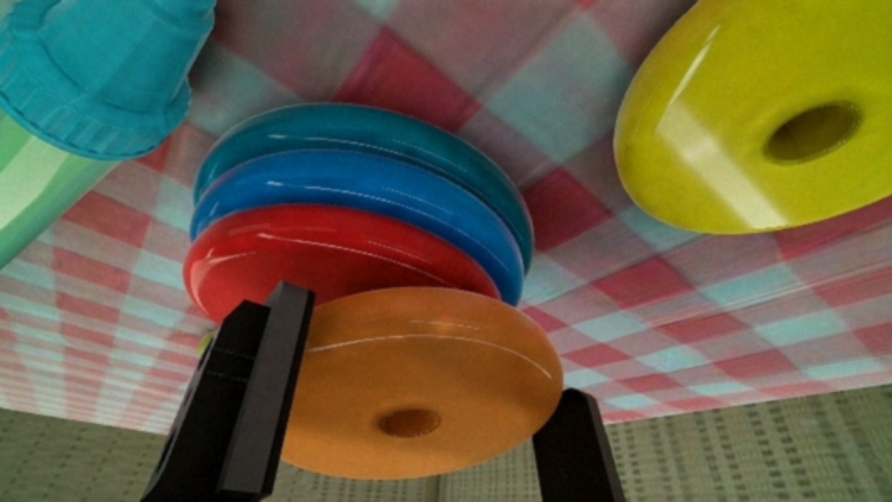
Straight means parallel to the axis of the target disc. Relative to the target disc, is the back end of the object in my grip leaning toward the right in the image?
Yes
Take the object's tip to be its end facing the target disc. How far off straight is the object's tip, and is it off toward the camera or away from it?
16°, away from the camera
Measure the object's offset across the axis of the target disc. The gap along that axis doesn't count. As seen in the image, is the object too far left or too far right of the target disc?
Too far right
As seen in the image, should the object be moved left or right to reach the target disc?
Left
